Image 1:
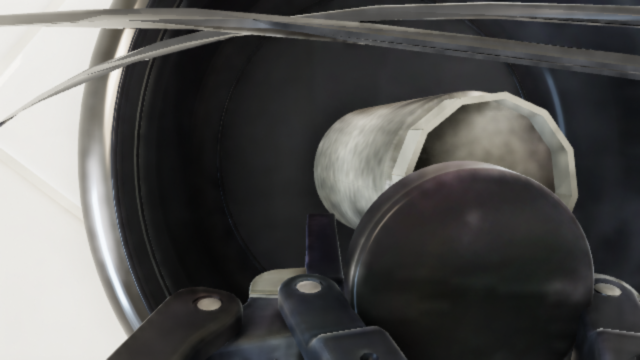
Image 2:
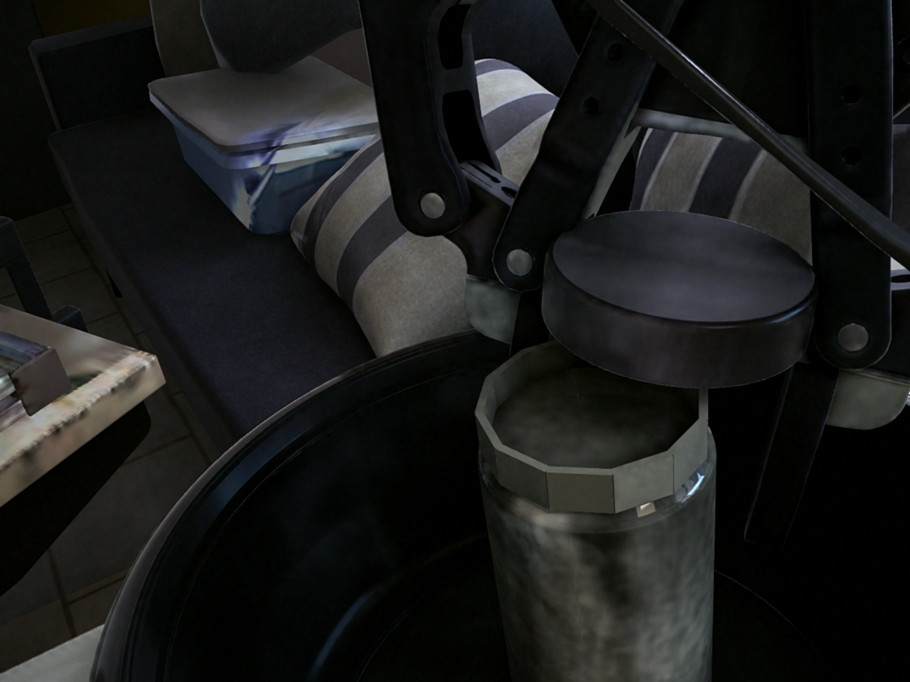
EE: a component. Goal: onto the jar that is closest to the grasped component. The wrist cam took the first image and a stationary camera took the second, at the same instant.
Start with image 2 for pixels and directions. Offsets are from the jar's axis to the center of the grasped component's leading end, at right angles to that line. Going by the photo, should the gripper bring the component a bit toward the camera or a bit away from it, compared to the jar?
A bit toward the camera, 13.8 mm.
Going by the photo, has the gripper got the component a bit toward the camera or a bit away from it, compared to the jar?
A bit away from the camera, 13.8 mm.
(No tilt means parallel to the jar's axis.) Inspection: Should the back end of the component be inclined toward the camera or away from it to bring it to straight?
The back end should be inclined 4° toward the camera.
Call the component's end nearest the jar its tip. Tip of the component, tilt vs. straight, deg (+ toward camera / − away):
4°
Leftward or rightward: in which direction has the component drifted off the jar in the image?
Rightward
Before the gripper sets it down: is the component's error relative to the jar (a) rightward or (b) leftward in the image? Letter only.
a
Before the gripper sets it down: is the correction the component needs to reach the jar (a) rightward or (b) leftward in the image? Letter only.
b
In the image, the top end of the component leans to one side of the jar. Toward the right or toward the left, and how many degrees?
Toward the right, 8°
